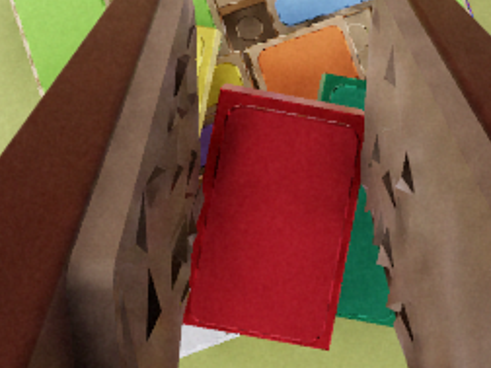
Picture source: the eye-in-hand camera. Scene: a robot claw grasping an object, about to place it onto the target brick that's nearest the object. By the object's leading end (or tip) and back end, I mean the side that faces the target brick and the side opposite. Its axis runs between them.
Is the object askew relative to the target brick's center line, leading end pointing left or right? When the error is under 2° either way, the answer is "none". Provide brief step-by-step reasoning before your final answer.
Leading end at (273, 198)
10 mm back along its center line: (274, 220)
If it were straight, that would be at (273, 215)
The difference has a component of 1.0 px right
At about 9.99 px/mm, that's 1.0 / 9.99 = 0.1 mm
Its back end leans asin(0.1 / 10) = 1° that way, so its leading end points left
Final answer: none
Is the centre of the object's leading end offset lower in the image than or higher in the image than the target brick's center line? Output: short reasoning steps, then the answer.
Leading end at (273, 198), target brick at (363, 201)
Gap along the axis ≈ 13.7 mm
Pushed straight on, it lands at (273, 181)
Its miss has a component of 19.7 px toward the top of the picture
Scale that way ≈ 7.63 px/mm
Offset = 19.7 / 7.63 = 2.6 mm
Final answer: higher
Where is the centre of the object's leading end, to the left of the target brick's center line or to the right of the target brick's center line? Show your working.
Leading end at (273, 198), target brick at (363, 201)
Gap along the axis ≈ 13.7 mm
Pushed straight on, it lands at (273, 181)
Its miss has a component of 90.2 px left
Scale that way ≈ 7.49 px/mm
Offset = 90.2 / 7.49 = 12.0 mm
Final answer: left
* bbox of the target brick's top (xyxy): [291, 81, 433, 324]
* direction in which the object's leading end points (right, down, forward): [-0.04, 0.03, 1.00]
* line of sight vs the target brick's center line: 12°
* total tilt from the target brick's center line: 3°
